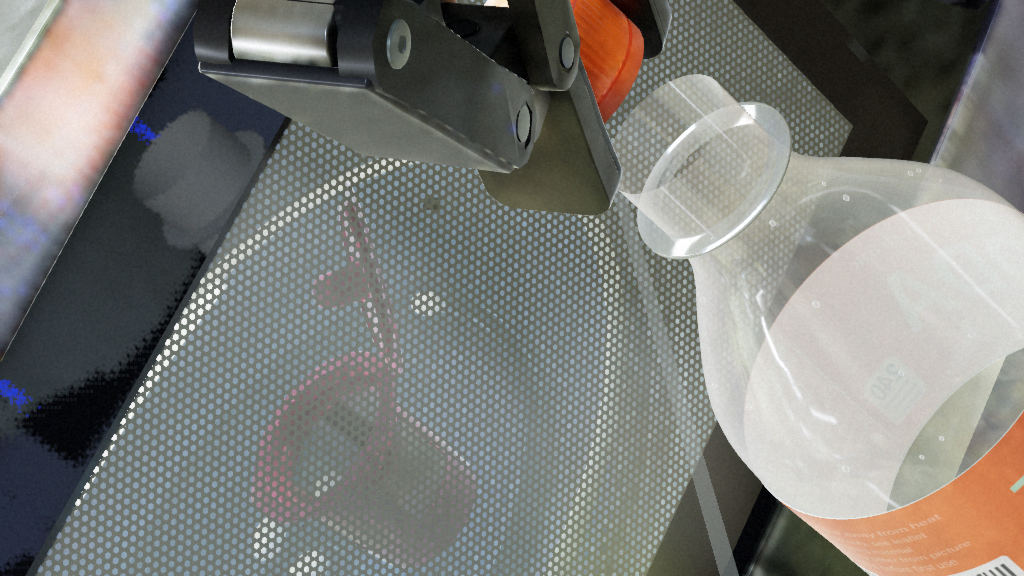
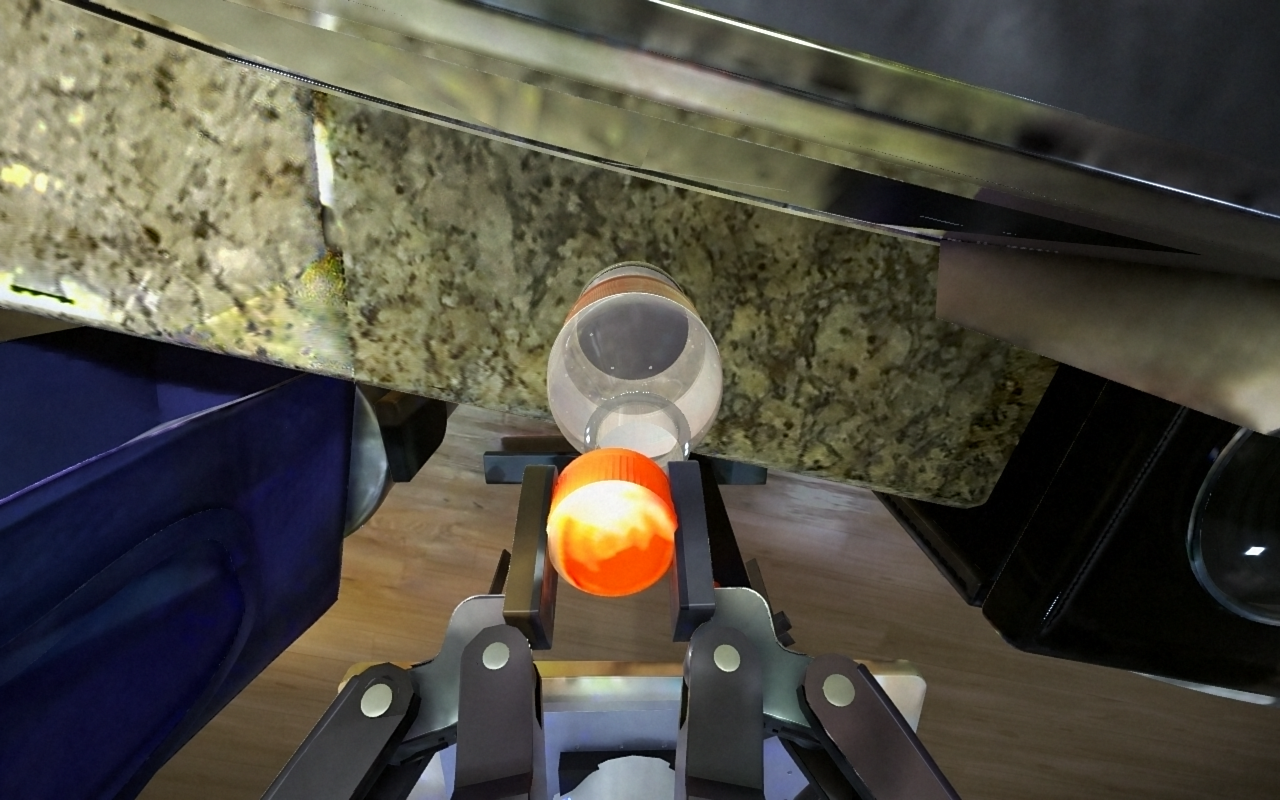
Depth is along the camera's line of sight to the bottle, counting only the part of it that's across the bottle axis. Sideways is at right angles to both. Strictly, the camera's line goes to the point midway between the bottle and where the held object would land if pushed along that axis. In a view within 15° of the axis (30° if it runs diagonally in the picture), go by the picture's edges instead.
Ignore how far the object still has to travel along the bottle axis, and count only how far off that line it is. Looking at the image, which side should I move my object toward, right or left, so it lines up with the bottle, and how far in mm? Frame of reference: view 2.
Right, 6.6 mm
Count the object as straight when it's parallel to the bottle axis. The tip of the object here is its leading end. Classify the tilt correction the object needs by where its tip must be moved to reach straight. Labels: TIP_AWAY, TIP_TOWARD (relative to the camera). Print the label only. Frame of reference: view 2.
TIP_TOWARD
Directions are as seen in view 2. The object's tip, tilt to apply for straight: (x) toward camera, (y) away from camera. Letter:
x
